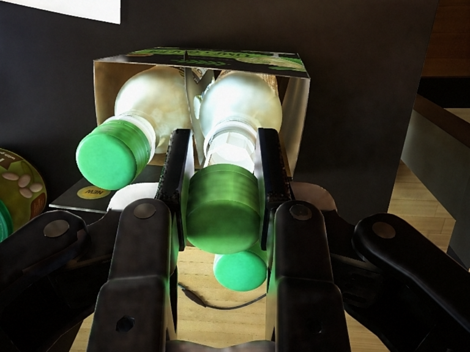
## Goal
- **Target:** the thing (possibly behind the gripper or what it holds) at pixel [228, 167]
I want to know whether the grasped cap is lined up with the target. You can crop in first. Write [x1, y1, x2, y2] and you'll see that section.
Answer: [140, 100, 270, 230]
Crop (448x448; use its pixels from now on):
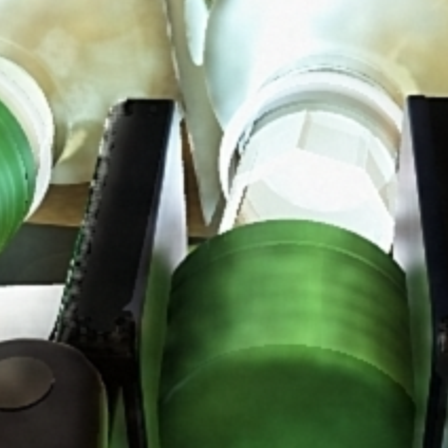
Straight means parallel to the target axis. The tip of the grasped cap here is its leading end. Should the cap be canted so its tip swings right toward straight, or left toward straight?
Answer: Right
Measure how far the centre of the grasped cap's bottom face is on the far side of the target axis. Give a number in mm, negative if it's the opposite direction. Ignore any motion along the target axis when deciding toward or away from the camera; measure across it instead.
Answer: 0.3
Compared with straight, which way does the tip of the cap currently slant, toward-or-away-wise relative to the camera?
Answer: Toward the camera
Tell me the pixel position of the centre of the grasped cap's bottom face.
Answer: (289, 320)
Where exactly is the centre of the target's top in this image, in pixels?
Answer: (306, 233)
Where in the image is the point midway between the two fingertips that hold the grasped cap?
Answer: (291, 177)
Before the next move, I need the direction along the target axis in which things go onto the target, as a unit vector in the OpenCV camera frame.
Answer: [0.08, -0.44, 0.89]
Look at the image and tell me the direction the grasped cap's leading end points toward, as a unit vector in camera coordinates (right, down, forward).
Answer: [-0.01, -0.63, 0.77]
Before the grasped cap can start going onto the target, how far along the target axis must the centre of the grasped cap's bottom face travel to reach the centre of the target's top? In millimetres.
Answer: 19.9 mm
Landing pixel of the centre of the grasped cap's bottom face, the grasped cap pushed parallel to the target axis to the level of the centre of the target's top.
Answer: (308, 236)
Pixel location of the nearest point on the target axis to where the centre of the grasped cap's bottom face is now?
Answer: (287, 317)
